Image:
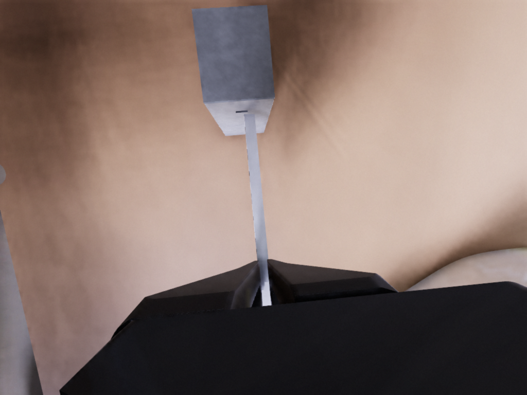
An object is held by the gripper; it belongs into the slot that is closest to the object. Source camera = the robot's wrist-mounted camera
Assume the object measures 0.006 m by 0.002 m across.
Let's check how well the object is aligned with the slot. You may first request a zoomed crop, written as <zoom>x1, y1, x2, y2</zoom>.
<zoom>200, 80, 300, 180</zoom>
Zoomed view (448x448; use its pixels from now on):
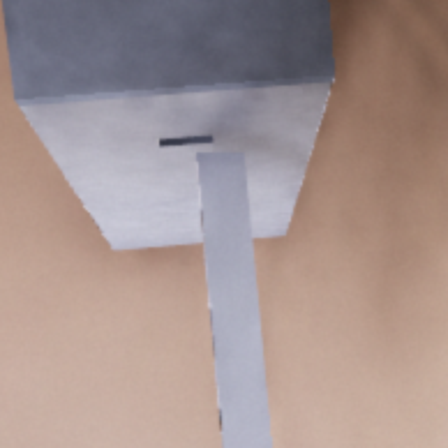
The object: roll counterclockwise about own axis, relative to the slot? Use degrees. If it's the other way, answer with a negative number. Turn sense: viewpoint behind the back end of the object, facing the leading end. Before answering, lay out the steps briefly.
Across its leading end, its midline runs from (195, 156) to (243, 155)
Matched to the slot, that would run from (195, 157) to (243, 153)
So it's rolled about 6° clockwise
Answer: -6
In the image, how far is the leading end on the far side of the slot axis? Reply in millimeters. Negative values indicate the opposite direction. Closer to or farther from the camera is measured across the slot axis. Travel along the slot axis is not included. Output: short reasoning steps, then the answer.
Leading end at (219, 155), slot at (186, 141)
Gap along the axis ≈ 3.4 mm
Pushed straight in, it lands at (216, 127)
Its miss has a component of 10.6 px to the near side
Scale that way ≈ 2.49 px/mm
Offset = 10.6 / 2.49 = 4.3 mm
Answer: -4.3
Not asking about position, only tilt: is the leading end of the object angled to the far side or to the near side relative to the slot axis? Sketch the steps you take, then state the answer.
If it were straight, the object would be seen about 74° from end-on
It's seen about 65° from end-on
Its back end leans 74 - 65 = 9° to the near side, so its leading end points to the far side
Answer: Far side
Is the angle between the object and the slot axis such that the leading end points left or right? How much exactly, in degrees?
Right, 1°
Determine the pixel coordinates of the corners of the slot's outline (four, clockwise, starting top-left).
(157, 139), (213, 135), (213, 142), (159, 147)
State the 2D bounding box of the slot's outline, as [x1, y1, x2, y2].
[157, 135, 213, 147]
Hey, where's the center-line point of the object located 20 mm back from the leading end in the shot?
(234, 311)
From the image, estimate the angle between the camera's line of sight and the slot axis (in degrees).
73°
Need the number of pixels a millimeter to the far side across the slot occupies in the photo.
2.4
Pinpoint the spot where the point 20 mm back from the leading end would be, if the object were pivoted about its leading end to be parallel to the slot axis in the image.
(235, 316)
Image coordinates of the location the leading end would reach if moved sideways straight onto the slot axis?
(188, 167)
